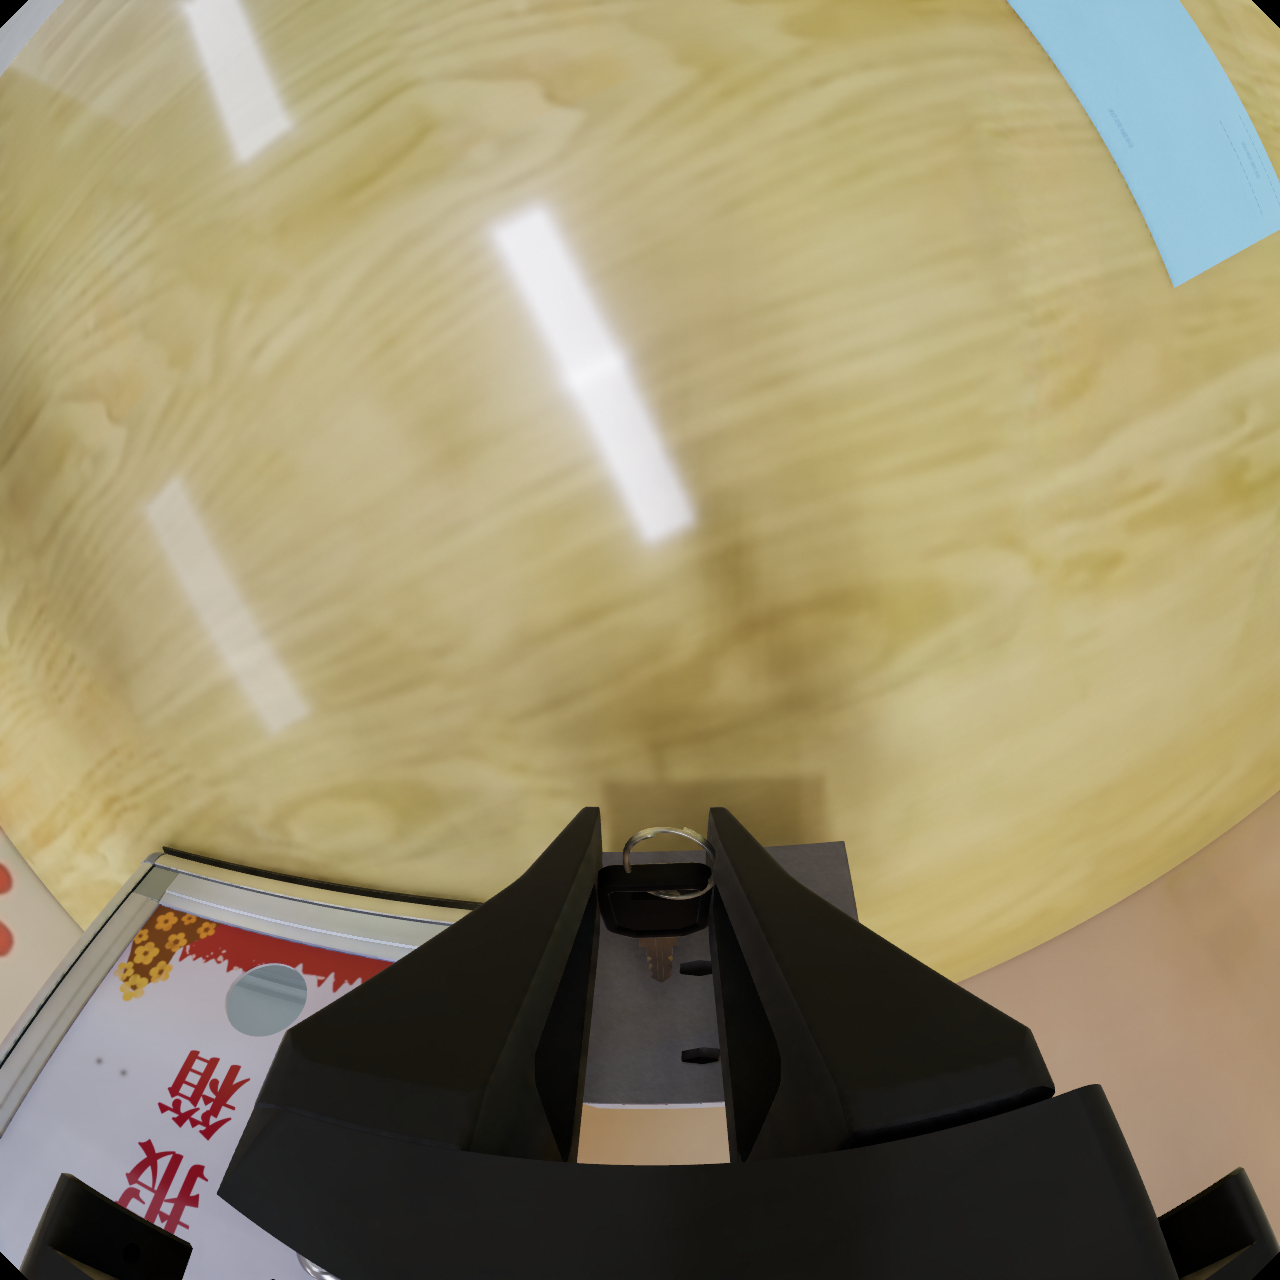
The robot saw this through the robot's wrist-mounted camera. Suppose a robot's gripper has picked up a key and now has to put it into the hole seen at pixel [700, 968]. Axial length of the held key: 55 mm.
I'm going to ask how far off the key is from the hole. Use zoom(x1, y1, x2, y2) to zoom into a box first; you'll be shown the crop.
zoom(560, 890, 780, 1110)
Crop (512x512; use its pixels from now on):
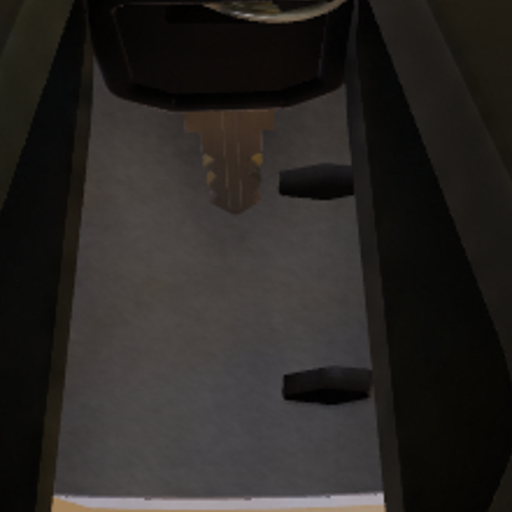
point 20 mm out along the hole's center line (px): (334, 127)
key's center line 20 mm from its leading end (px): (229, 114)
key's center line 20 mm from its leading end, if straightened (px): (231, 156)

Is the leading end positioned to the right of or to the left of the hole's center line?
left

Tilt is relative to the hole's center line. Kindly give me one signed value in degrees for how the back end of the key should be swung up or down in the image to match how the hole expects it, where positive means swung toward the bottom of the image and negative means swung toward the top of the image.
+12°

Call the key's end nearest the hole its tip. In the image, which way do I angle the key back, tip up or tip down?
Tip up
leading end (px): (236, 209)
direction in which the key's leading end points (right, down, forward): [0.06, 0.84, 0.54]

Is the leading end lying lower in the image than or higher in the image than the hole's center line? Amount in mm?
4.5 mm lower
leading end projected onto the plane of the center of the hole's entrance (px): (237, 225)
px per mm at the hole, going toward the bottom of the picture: 8.9
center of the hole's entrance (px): (326, 181)
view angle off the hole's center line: 15 degrees
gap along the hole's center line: 7.1 mm
